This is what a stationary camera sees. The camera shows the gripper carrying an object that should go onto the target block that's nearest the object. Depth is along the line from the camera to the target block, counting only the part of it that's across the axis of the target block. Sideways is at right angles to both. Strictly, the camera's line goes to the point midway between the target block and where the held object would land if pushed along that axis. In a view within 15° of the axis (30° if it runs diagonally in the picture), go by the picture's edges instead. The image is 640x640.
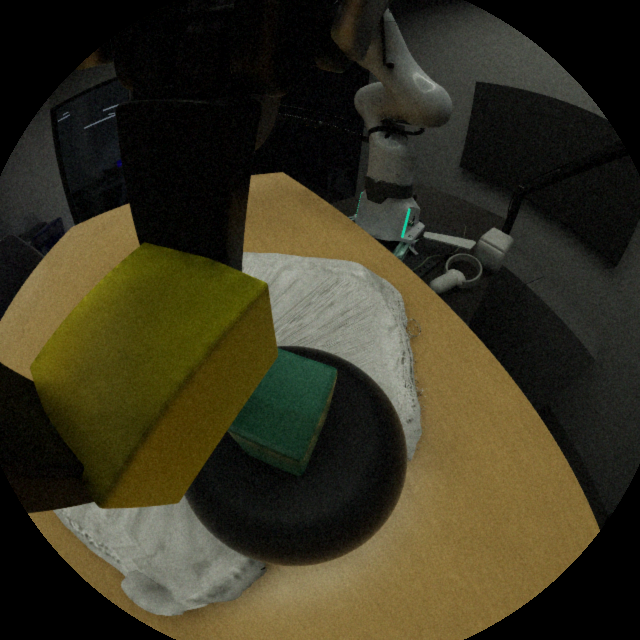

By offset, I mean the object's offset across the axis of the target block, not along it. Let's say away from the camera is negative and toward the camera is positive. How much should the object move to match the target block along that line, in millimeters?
-5 mm
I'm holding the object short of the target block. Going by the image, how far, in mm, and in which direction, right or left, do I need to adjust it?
25 mm, right
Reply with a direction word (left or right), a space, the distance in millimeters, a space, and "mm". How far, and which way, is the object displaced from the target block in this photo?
left 25 mm
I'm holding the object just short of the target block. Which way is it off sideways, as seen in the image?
Left.
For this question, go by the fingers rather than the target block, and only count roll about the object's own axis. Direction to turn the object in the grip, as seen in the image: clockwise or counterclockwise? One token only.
counterclockwise
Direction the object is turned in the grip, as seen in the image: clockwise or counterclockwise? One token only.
clockwise
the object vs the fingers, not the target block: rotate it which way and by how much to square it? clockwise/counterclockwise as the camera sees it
counterclockwise, 8°
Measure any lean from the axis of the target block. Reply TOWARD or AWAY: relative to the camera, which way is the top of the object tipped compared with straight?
TOWARD
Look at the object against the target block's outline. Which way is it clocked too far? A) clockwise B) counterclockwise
A
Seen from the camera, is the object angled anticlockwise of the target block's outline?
No
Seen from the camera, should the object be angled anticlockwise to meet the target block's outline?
Yes
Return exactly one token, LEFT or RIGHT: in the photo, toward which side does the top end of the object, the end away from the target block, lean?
LEFT
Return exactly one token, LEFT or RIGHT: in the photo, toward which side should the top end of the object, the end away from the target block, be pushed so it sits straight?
RIGHT
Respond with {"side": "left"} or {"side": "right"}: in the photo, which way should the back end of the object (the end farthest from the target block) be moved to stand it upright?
{"side": "right"}
